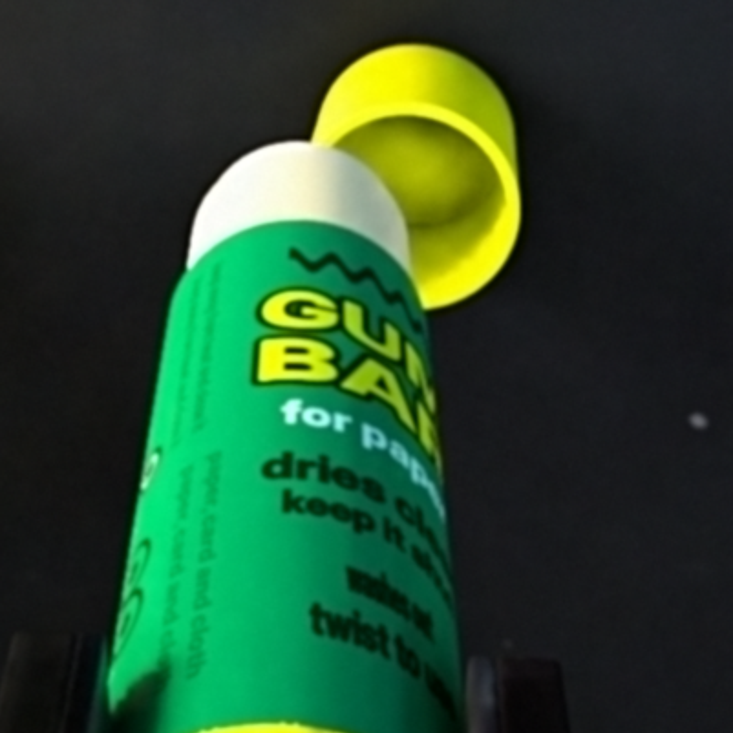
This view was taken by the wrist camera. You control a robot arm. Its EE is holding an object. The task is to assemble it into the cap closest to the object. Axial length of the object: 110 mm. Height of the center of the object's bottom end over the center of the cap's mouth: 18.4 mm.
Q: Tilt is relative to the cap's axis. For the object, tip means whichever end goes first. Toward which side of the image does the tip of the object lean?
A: Left
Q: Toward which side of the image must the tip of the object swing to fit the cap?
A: Right
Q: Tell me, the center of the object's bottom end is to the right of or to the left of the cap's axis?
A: Left
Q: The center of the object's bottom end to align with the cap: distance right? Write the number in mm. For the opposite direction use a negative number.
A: +13
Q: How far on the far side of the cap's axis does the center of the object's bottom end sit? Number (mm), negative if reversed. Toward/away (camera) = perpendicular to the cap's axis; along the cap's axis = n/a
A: -2
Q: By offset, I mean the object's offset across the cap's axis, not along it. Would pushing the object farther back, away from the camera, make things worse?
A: No
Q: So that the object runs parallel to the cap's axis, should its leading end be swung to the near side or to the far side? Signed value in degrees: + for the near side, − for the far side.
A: -6
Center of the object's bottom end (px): (301, 226)
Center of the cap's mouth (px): (407, 208)
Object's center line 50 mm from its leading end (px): (292, 485)
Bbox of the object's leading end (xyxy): [204, 139, 397, 309]
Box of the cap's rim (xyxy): [309, 113, 508, 300]
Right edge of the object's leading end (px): (396, 241)
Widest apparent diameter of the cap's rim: 200 px
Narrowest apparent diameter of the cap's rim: 181 px
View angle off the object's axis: 30°
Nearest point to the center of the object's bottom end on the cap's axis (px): (401, 265)
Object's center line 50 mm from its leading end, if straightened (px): (245, 434)
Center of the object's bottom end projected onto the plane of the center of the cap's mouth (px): (315, 172)
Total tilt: 8°
